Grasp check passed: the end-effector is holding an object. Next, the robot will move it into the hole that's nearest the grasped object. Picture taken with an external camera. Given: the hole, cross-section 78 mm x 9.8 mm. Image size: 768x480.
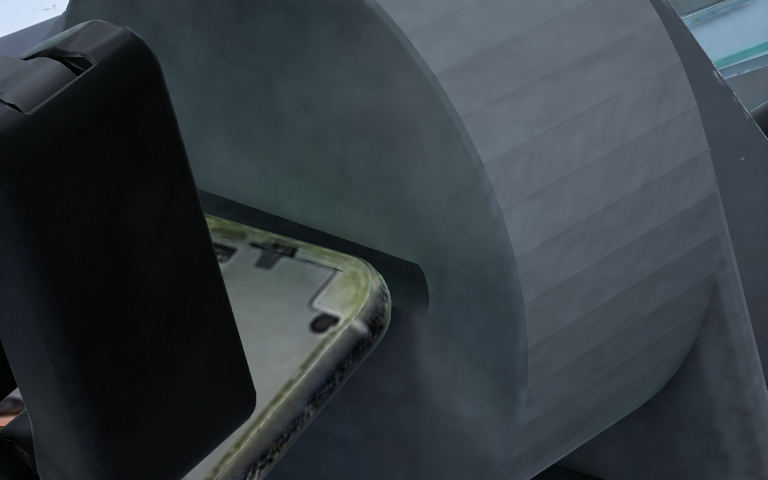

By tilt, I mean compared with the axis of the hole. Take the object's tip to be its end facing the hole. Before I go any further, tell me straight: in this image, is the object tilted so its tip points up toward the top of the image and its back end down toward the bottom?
Yes
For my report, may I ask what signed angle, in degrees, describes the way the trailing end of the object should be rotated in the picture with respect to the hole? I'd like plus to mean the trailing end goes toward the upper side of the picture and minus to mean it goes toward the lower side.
+18°
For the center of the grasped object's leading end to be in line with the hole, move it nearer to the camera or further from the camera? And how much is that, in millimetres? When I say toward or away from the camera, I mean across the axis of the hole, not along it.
0.6 mm nearer
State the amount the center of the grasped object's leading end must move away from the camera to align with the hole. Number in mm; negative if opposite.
-0.6
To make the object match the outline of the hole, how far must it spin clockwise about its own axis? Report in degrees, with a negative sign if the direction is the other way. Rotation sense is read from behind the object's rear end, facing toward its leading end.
-1
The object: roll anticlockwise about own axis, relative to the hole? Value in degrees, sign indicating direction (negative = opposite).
-1
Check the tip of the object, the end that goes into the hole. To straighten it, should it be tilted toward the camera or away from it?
Away from it
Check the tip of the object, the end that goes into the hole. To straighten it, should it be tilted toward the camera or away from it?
Away from it
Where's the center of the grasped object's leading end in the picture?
(250, 233)
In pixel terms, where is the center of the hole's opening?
(268, 237)
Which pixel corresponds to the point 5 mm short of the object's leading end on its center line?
(232, 252)
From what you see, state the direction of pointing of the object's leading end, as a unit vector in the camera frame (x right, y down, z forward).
[0.58, -0.65, 0.49]
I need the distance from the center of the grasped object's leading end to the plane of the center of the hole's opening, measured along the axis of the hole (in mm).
2.7
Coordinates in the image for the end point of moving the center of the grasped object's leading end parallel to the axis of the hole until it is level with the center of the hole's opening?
(261, 227)
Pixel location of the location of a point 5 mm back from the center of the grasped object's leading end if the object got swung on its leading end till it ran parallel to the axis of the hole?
(228, 244)
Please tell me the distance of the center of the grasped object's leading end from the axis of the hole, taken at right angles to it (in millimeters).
2.0
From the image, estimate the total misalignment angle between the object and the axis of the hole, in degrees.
19
